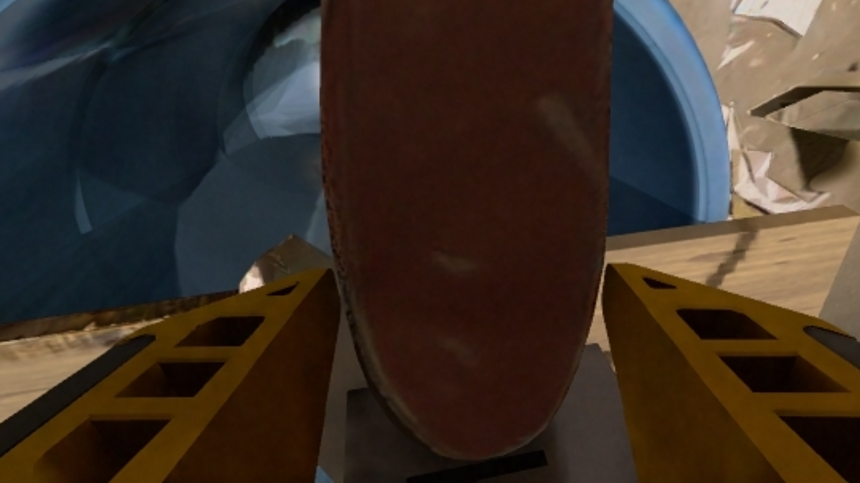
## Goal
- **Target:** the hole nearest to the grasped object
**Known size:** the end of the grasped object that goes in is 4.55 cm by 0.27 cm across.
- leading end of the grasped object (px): (467, 455)
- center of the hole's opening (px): (477, 471)
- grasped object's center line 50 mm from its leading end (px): (468, 356)
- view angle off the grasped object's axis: 24°
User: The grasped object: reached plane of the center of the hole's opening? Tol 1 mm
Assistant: no
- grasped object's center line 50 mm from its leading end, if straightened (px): (470, 343)
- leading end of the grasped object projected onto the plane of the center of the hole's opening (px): (467, 477)
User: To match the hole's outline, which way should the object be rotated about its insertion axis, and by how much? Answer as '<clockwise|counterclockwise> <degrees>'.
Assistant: counterclockwise 12
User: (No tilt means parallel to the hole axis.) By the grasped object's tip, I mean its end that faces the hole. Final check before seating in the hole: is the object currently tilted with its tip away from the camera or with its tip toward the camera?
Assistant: It is tilted with its tip 4° away from the camera.
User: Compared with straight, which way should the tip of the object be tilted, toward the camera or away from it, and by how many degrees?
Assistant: Toward the camera, 4°
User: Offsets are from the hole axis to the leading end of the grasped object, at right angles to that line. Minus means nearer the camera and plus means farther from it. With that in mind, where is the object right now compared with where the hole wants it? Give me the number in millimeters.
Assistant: -1.9 mm
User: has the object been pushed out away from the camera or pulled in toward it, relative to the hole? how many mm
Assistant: pulled in toward the camera, 1.9 mm
